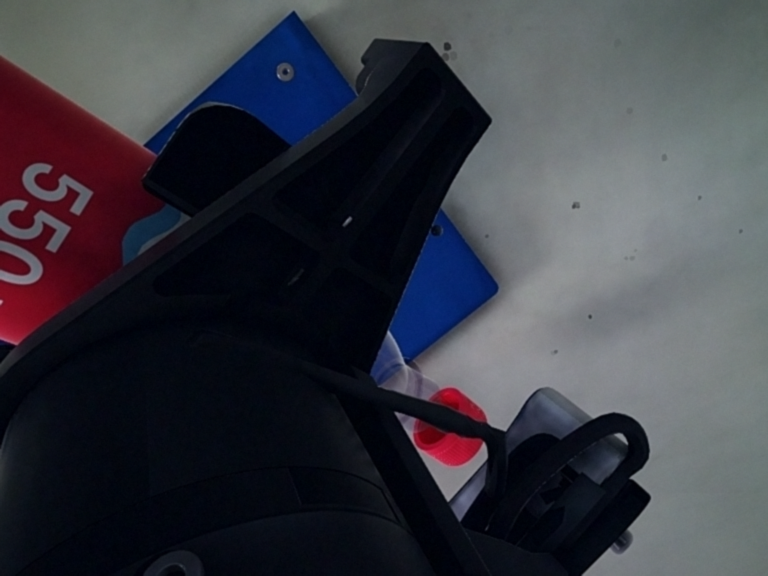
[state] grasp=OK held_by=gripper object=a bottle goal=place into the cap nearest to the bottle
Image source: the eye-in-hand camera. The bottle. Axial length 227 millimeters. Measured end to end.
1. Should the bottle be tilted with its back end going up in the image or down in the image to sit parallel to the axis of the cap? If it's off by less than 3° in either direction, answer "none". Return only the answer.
Up
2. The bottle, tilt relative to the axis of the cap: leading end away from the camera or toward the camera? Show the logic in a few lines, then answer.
If it were straight, the bottle would be seen about 59° from end-on
It's seen about 45° from end-on
Its back end leans 59 - 45 = 14° toward the camera, so its leading end points away from the camera
=> Away
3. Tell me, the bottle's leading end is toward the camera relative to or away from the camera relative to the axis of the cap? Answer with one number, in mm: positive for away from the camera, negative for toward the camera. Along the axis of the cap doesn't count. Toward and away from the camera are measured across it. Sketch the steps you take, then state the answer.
Leading end at (419, 404), cap at (437, 417)
Gap along the axis ≈ 10.7 mm
Pushed straight in, it lands at (435, 416)
Its miss has a component of 2.1 px away from the camera
Scale that way ≈ 1.25 px/mm
Offset = 2.1 / 1.25 = 1.7 mm
=> 1.7
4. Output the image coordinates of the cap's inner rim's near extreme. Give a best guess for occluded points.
(451, 428)
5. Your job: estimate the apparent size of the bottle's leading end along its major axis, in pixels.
57 px
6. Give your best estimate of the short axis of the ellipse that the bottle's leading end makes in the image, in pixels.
40 px
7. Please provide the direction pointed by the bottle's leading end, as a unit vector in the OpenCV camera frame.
[0.69, 0.46, 0.56]
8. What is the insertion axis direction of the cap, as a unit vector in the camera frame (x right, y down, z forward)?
[0.73, 0.59, 0.33]
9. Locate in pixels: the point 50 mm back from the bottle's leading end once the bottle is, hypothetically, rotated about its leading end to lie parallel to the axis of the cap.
(334, 343)
